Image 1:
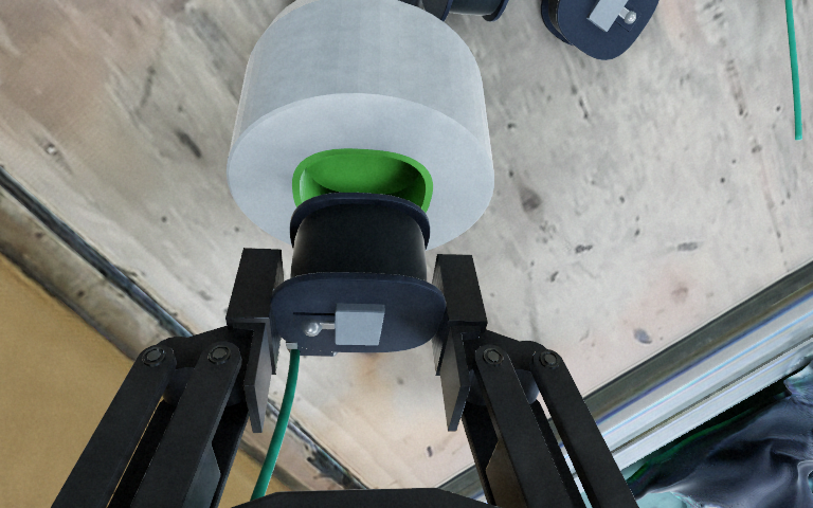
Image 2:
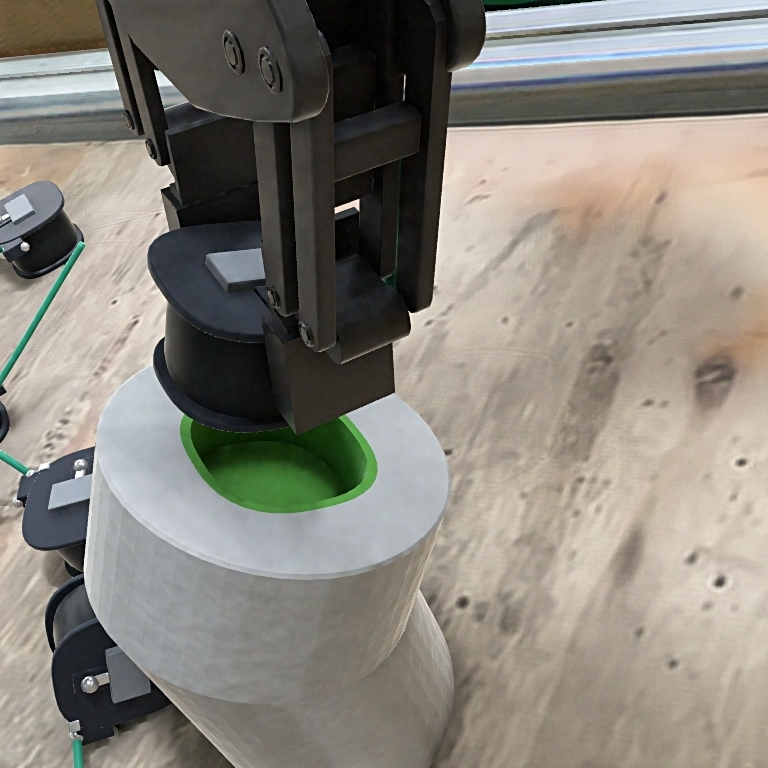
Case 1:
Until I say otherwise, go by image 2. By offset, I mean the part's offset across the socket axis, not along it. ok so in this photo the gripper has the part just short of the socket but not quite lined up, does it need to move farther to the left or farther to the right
farther to the right

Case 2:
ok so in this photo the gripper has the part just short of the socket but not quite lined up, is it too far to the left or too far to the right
too far to the left

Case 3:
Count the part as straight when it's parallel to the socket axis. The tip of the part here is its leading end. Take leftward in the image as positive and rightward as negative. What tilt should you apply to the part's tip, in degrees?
2°

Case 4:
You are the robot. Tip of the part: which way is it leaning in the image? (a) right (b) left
a

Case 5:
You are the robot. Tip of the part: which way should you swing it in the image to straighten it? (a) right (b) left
b

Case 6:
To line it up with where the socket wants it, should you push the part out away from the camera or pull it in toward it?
Push out

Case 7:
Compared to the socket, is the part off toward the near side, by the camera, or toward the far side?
Toward the near side, 6 mm.
